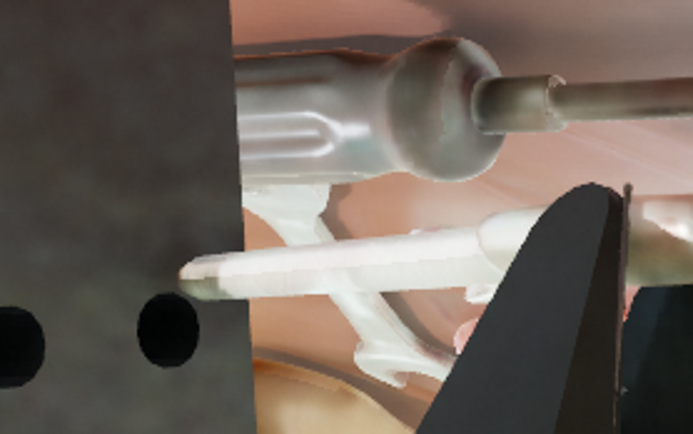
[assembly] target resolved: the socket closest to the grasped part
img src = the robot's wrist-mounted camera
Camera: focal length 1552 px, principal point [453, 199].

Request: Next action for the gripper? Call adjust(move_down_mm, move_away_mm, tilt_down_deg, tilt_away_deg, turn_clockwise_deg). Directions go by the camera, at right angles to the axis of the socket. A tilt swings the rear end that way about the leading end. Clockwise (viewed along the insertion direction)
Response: adjust(5.2, -1.9, 0, 13, 0)
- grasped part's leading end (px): [187, 279]
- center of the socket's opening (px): [168, 330]
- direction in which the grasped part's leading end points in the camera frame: [-0.58, 0.08, 0.81]
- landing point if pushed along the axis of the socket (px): [181, 280]
